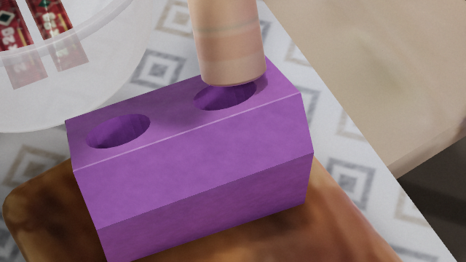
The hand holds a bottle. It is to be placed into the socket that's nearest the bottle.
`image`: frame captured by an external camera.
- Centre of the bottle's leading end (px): (234, 77)
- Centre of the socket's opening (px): (224, 94)
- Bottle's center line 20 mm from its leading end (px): (228, 43)
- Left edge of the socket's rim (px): (192, 102)
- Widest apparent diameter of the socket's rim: 66 px
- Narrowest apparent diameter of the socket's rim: 27 px
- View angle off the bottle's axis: 73.4 degrees
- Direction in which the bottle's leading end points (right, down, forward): [0.16, 0.92, 0.35]
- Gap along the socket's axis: 8 mm
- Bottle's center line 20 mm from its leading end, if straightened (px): (226, 44)
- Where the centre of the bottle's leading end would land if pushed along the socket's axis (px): (238, 90)

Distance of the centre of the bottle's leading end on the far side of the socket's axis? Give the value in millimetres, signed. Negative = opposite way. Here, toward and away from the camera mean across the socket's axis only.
0

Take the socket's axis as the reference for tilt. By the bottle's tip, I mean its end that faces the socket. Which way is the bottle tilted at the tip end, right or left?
Left

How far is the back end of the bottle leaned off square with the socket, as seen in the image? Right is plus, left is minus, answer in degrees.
5.1°

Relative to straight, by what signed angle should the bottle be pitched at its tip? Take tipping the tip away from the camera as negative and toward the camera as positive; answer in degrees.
-6.7°

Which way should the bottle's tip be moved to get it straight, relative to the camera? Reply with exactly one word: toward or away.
away

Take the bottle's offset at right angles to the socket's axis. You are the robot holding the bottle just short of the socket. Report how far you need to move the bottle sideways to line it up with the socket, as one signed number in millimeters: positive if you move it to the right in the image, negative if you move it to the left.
-8 mm
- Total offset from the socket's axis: 8 mm
